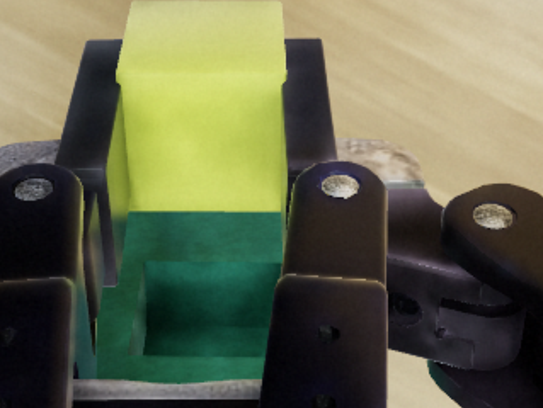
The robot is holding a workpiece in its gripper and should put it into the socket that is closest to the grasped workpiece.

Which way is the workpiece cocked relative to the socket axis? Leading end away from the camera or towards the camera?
Away
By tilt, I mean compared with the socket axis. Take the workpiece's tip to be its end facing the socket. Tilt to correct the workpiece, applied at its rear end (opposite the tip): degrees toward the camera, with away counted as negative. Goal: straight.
-3°
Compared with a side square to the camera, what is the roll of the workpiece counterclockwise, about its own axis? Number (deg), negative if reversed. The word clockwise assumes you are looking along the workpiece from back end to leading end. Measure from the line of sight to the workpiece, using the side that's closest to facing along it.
-3
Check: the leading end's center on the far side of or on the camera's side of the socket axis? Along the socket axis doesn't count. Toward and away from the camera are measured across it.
Far side
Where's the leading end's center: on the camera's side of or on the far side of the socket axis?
Far side
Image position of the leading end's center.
(206, 168)
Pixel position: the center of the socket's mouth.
(210, 306)
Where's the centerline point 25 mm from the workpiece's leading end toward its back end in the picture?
(204, 40)
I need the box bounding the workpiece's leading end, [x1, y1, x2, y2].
[124, 128, 283, 213]
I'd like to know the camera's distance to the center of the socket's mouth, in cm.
19.5 cm
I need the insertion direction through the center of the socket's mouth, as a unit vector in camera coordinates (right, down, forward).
[0.00, 0.90, 0.44]
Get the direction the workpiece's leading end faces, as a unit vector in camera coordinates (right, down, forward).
[0.00, 0.87, 0.49]
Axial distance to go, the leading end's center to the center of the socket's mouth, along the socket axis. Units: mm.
26 mm
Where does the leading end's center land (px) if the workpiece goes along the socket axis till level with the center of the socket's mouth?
(208, 289)
